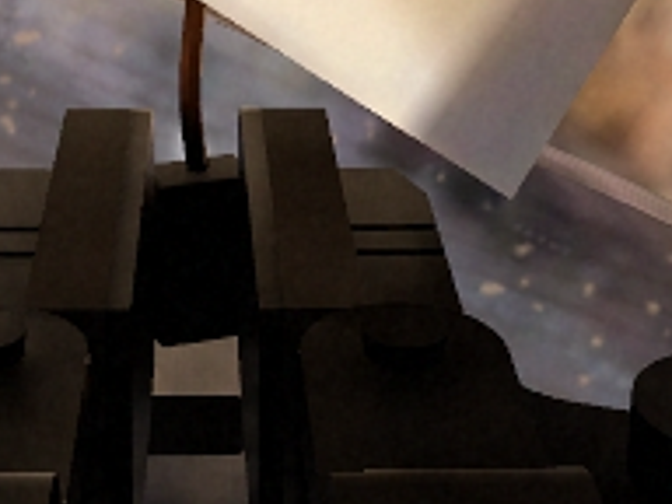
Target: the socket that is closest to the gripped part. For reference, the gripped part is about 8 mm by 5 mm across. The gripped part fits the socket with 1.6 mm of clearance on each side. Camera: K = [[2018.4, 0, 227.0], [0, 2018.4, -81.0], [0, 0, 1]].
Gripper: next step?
Swing the gripped part's tail end 5 deg toward the camera, pivoting on its leading end. Turn it 19 deg clockwise, as seen from its tail end. Shift the gripped part 2.1 mm left and 3.4 mm toward the camera. Then guide it straight in.
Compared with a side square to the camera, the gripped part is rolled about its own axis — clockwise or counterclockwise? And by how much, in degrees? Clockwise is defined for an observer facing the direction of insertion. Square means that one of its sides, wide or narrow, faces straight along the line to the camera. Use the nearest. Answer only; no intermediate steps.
Counterclockwise, 18 deg
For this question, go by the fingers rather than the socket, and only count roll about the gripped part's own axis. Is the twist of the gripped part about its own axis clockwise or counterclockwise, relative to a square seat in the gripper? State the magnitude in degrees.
Counterclockwise, 18 deg
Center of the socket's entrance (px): [174, 424]
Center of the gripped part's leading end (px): [198, 328]
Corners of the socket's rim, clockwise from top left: [108, 395], [243, 395], [244, 455], [102, 456]
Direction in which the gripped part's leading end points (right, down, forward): [0.00, 0.96, 0.28]
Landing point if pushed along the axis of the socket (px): [199, 399]
